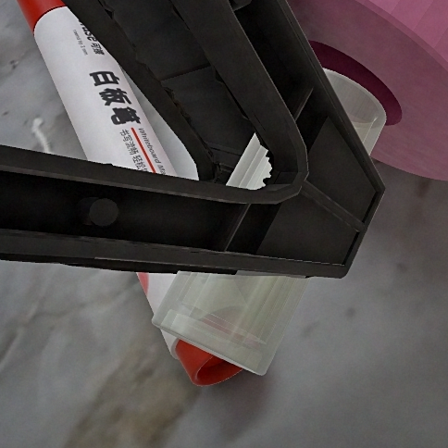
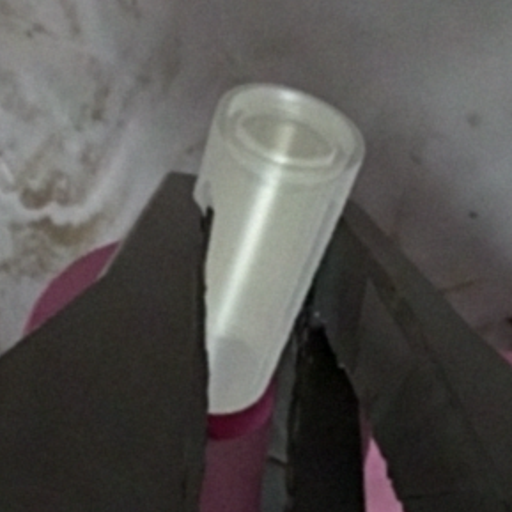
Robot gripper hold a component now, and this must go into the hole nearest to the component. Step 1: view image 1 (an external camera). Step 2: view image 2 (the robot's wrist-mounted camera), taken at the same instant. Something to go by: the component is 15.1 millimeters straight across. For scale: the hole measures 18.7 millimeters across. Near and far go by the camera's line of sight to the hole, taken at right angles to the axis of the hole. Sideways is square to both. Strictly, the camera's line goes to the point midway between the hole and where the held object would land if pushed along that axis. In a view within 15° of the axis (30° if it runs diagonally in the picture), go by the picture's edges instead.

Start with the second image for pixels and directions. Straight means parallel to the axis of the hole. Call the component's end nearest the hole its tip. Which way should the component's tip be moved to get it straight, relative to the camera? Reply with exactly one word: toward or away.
away
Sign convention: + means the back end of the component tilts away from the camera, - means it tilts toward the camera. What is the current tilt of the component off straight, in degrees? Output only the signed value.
+2
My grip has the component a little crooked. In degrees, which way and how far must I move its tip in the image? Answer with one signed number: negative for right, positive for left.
7°
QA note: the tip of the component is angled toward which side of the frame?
Right
